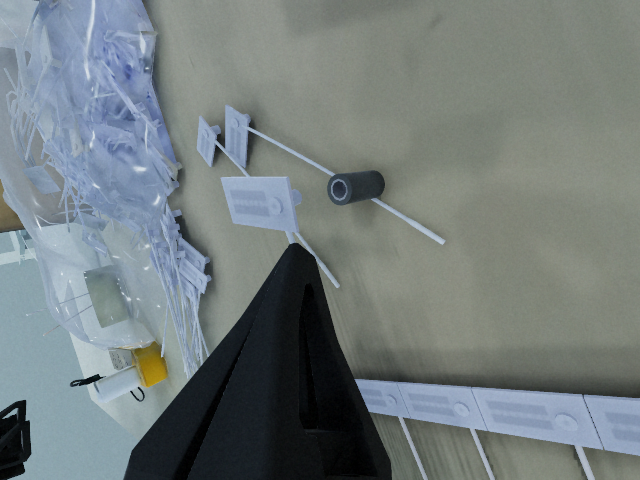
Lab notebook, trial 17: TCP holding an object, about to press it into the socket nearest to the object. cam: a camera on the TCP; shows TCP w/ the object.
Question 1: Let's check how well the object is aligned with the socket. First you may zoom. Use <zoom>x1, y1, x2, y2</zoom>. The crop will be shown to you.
<zoom>260, 150, 370, 260</zoom>
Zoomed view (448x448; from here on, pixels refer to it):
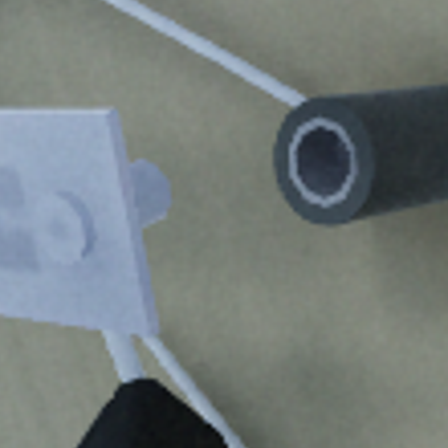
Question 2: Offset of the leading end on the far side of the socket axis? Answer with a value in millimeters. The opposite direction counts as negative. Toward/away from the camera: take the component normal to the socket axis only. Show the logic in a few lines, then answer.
Leading end at (147, 190), socket at (322, 162)
Gap along the axis ≈ 27.1 mm
Pushed straight in, it lands at (323, 161)
Its miss has a component of 1.2 px to the near side
Scale that way ≈ 7.06 px/mm
Offset = 1.2 / 7.06 = 0.2 mm
Answer: -0.2
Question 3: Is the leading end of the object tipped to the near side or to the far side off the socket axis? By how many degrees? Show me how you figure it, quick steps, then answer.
Leading end at (147, 190)
10 mm back along its center line: (73, 222)
If it were straight, that would be at (67, 203)
The difference has a component of 1.5 px to the near side
At about 7.15 px/mm, that's 1.5 / 7.15 = 0.2 mm
Its back end leans asin(0.2 / 10) = 1° that way, so its leading end points to the far side
Answer: 1 degree to the far side
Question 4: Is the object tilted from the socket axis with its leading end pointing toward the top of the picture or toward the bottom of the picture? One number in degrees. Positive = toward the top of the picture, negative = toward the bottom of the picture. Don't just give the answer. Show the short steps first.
Leading end at (147, 190)
10 mm back along its center line: (73, 222)
If it were straight, that would be at (67, 203)
The difference has a component of 19.7 px toward the bottom of the picture
At about 11.25 px/mm, that's 19.7 / 11.25 = 1.8 mm
Its back end leans asin(1.8 / 10) = 10° that way, so its leading end points toward the top of the picture
Answer: 10
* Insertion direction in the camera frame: [0.66, -0.22, 0.71]
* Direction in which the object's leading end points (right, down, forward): [0.61, -0.39, 0.69]
